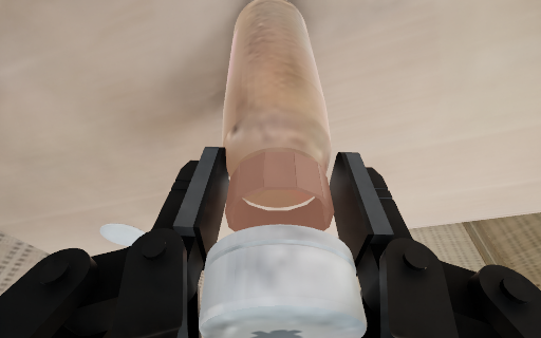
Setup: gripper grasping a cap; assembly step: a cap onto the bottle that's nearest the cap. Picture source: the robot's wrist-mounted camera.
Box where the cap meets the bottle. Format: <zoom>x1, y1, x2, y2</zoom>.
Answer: <zoom>160, 118, 380, 338</zoom>
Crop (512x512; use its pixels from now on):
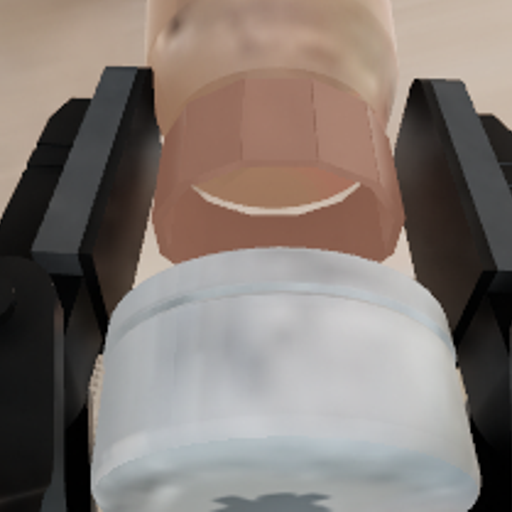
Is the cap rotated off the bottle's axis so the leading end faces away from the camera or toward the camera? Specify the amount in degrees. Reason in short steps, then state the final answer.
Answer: If it were straight, the cap would be seen about 68° from end-on
It's seen about 64° from end-on
Its back end leans 68 - 64 = 4° toward the camera, so its leading end points away from the camera
=> Away, 4°
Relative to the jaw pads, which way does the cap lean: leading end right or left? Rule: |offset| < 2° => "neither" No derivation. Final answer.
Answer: neither
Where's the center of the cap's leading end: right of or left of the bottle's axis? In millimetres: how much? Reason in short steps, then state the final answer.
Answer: Leading end at (277, 343), bottle at (277, 238)
Gap along the axis ≈ 14.6 mm
Pushed straight on, it lands at (276, 239)
Its miss has a component of 1.1 px left
Scale that way ≈ 7.16 px/mm
Offset = 1.1 / 7.16 = 0.2 mm
=> Left, 0.2 mm
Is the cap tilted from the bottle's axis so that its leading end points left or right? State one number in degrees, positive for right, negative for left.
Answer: -1
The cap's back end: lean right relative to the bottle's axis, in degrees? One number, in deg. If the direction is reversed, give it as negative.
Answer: 1
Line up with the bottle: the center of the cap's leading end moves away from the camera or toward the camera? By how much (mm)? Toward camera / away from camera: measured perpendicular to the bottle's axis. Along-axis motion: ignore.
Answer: Toward, 0.5 mm
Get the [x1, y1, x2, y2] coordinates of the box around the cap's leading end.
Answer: [109, 245, 447, 410]
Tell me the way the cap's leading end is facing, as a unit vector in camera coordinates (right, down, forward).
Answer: [0.00, -0.67, 0.74]
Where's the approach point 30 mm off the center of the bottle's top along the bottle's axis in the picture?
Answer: (279, 490)
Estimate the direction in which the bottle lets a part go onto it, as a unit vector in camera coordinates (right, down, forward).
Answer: [0.02, -0.73, 0.69]
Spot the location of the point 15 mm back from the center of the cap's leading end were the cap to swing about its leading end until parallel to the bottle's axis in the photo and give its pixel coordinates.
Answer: (278, 486)
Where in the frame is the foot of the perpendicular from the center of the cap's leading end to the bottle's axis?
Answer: (278, 342)
